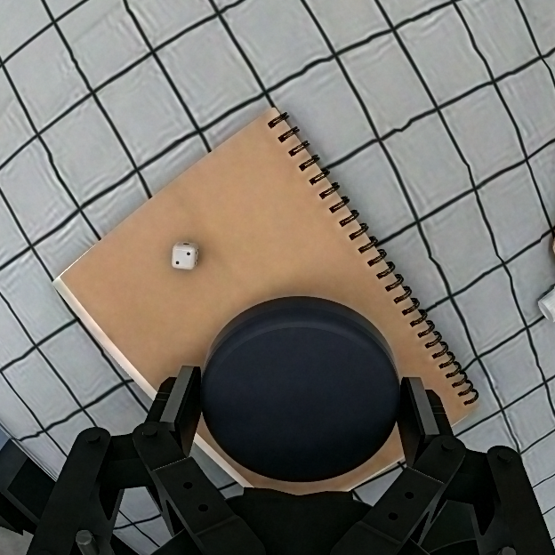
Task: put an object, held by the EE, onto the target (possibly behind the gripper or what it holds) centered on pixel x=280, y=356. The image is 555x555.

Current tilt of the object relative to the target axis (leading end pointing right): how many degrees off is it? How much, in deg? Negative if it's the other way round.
+4
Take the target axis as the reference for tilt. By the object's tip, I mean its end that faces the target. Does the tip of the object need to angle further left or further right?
Further left
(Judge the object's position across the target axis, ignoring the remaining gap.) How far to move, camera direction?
10.9 mm away from the camera.
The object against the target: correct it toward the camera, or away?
away
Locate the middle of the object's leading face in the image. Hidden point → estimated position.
(300, 388)
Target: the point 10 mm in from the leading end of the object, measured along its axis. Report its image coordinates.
(300, 401)
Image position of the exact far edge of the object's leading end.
(304, 463)
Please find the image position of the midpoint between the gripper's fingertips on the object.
(300, 385)
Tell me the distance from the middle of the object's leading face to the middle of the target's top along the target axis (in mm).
52.8
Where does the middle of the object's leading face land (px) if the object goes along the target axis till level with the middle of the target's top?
(294, 336)
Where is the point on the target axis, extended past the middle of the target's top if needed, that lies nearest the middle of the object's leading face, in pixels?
(282, 411)
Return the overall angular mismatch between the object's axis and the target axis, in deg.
4
